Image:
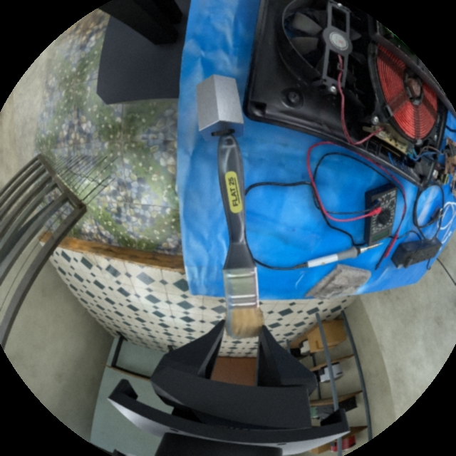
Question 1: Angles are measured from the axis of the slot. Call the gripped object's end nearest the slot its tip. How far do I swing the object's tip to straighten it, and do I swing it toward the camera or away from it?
5°, toward the camera

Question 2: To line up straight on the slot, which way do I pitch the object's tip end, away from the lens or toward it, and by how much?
Toward the lens, 5°

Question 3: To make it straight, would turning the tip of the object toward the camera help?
Yes

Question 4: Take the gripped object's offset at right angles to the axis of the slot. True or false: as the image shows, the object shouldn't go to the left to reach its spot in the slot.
False

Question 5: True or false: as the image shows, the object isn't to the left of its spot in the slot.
True
